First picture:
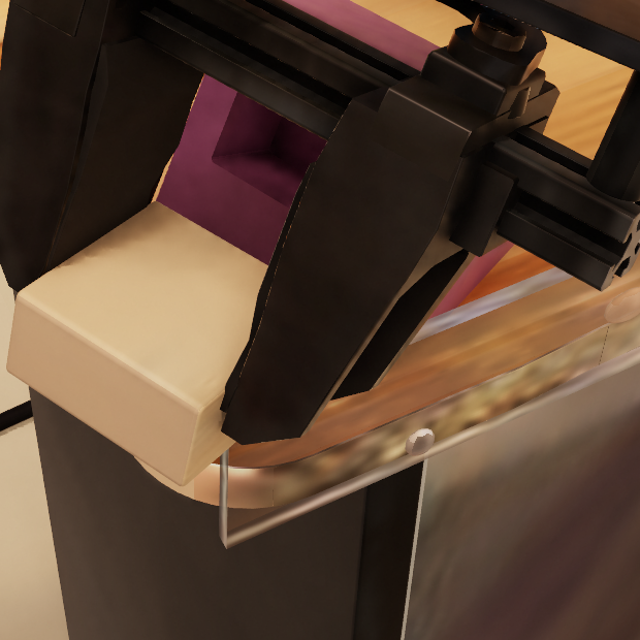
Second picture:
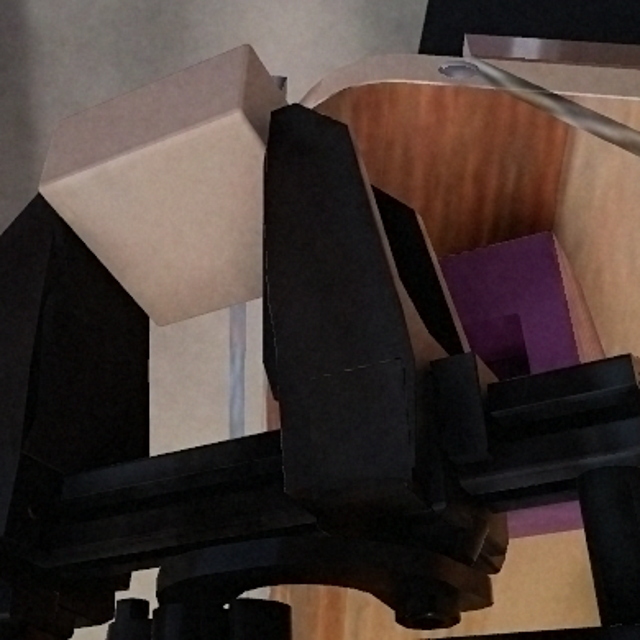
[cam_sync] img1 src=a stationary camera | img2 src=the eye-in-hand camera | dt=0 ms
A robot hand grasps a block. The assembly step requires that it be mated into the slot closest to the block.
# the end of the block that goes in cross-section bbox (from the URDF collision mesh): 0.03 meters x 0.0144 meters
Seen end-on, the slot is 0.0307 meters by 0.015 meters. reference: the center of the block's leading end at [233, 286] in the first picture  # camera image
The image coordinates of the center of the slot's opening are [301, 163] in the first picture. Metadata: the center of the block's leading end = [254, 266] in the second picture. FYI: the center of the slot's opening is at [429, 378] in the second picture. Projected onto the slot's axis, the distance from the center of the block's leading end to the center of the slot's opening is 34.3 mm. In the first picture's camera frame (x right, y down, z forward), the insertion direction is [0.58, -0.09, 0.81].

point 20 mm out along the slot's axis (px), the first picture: [234, 175]
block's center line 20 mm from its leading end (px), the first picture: [146, 351]
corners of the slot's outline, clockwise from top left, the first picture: [242, 77], [400, 166], [362, 252], [210, 160]
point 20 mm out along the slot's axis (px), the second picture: [387, 336]
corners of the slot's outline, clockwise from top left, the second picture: [332, 353], [519, 312], [537, 405], [342, 441]
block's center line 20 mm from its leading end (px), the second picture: [182, 172]
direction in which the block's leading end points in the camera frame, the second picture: [0.52, 0.62, 0.58]
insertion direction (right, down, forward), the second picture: [0.48, 0.39, 0.78]
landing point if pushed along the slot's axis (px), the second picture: [341, 343]
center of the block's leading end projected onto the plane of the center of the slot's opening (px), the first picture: [350, 254]
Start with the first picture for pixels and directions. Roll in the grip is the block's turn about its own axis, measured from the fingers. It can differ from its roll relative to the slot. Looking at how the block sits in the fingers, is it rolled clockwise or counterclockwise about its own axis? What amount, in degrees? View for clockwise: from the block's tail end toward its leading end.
1° counterclockwise
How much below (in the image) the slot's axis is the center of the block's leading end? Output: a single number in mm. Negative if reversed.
16
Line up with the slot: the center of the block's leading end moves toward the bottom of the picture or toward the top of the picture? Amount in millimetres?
16 mm up
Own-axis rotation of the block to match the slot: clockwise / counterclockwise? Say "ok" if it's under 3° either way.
ok
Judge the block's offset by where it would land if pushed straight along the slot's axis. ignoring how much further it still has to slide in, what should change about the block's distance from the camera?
make it farther
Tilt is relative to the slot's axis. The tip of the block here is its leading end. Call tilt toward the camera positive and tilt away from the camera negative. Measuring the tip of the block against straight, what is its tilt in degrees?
+9°
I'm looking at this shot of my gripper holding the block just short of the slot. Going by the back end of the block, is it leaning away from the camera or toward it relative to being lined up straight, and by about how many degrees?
Away from the camera, 9°
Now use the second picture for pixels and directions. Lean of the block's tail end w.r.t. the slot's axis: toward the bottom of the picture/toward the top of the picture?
up
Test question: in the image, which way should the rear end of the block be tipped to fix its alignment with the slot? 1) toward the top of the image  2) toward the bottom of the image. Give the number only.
2
